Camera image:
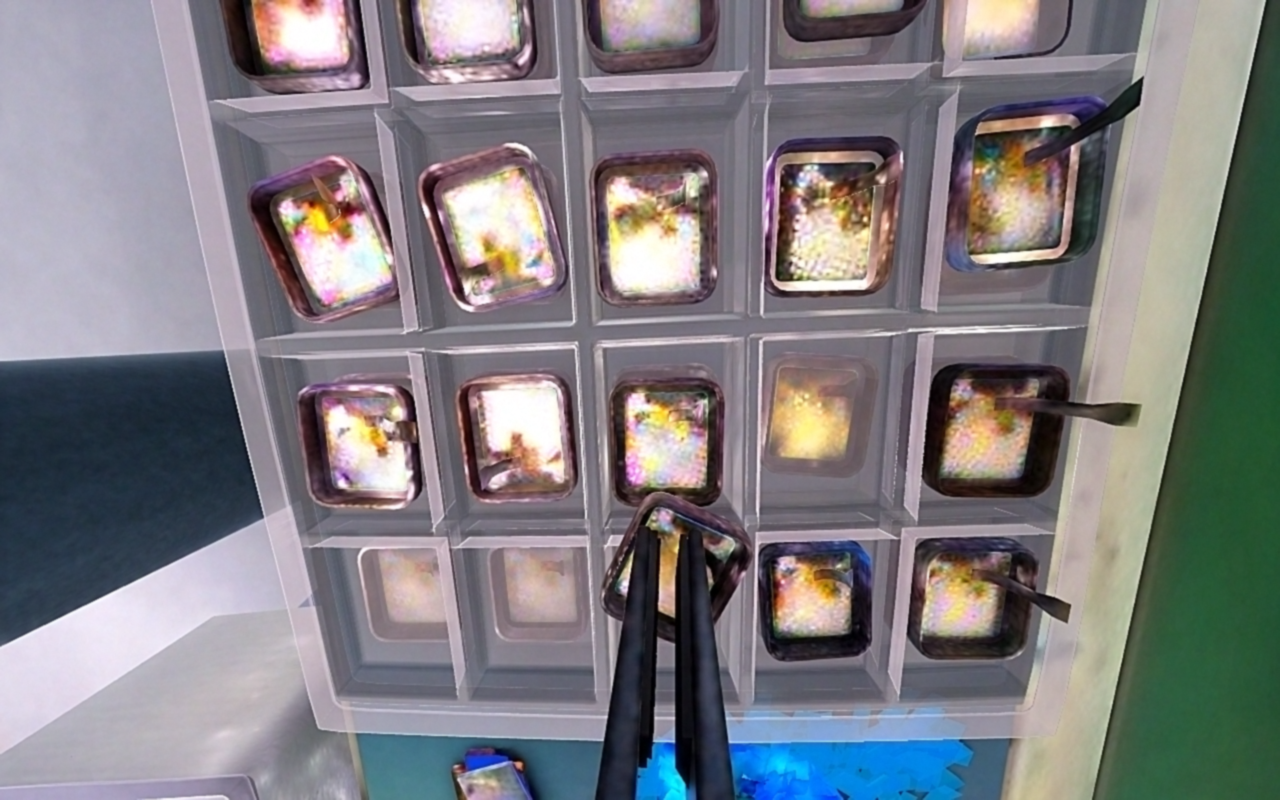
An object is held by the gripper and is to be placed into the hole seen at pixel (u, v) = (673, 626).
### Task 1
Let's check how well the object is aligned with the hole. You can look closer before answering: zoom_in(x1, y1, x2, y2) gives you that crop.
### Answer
zoom_in(390, 270, 910, 790)
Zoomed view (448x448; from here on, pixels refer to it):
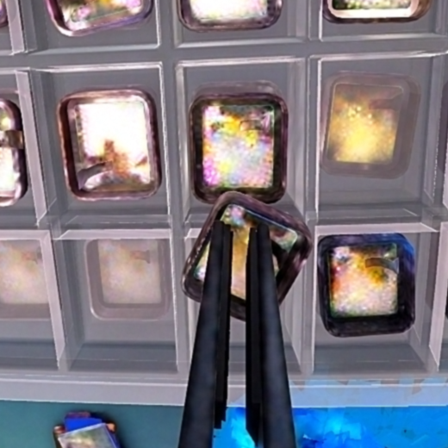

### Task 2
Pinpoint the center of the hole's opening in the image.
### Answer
[244, 307]

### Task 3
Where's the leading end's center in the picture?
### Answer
[244, 251]

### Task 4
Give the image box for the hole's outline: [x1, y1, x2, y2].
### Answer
[182, 235, 305, 374]

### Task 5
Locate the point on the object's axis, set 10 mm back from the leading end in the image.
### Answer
[245, 267]

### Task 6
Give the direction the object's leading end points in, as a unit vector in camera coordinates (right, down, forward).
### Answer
[0.06, -0.19, 0.98]

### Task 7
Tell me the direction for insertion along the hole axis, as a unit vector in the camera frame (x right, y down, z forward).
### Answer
[0.04, -0.18, 0.98]

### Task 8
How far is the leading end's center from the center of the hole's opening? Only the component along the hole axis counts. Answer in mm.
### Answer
2.4 mm

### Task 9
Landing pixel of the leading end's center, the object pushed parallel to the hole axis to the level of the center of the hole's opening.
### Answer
[244, 247]

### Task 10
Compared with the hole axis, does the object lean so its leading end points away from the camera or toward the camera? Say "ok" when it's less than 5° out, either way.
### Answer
ok

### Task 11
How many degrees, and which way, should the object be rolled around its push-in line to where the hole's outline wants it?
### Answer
26° counterclockwise.

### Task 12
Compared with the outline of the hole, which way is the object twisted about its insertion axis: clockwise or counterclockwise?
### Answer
It's twisted clockwise.

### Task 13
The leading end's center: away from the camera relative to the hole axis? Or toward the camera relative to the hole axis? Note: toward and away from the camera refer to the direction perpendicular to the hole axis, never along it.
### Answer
Toward

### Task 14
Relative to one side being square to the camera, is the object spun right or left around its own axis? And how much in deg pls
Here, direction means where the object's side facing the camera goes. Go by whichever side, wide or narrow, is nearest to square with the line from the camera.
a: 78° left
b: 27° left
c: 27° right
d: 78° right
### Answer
c
